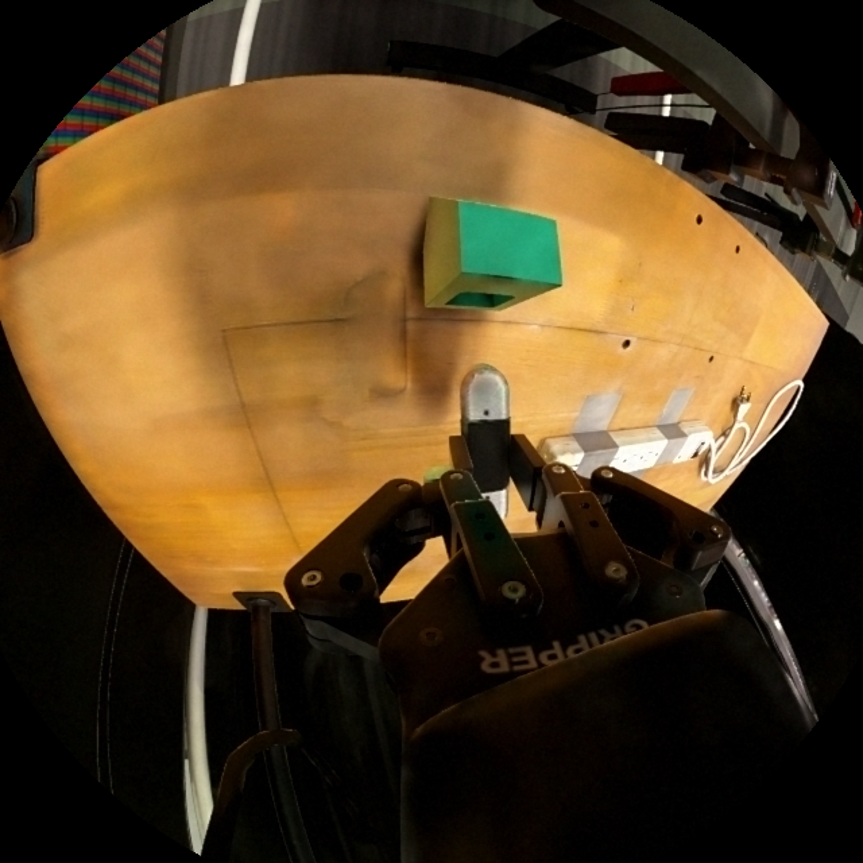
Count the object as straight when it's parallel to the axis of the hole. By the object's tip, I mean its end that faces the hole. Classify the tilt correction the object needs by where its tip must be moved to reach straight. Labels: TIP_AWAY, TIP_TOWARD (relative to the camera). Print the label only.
TIP_AWAY

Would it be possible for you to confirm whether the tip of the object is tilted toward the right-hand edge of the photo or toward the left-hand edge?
It is tilted toward the left-hand edge.

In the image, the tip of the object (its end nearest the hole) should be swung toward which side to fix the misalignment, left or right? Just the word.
right
